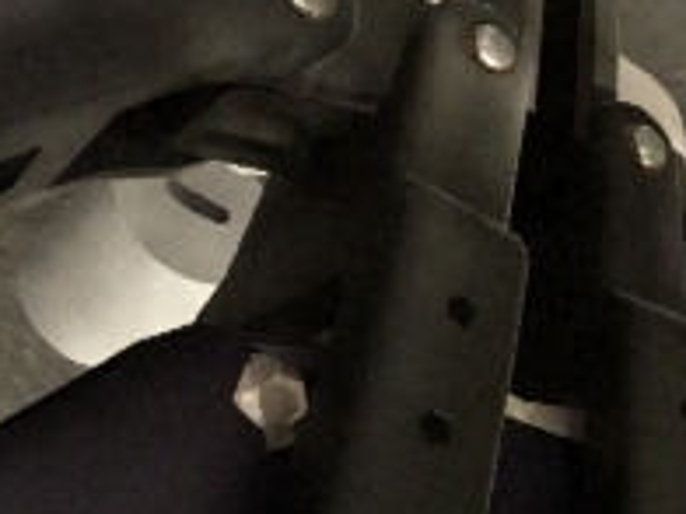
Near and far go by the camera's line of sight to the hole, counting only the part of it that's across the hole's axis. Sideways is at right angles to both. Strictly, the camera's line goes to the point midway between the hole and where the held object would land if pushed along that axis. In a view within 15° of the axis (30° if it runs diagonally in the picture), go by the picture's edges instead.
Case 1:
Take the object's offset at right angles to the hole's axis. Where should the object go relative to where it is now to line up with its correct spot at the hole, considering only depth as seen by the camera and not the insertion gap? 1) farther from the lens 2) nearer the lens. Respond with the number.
1
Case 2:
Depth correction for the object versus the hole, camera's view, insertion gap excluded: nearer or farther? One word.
farther
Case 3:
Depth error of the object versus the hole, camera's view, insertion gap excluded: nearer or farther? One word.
nearer
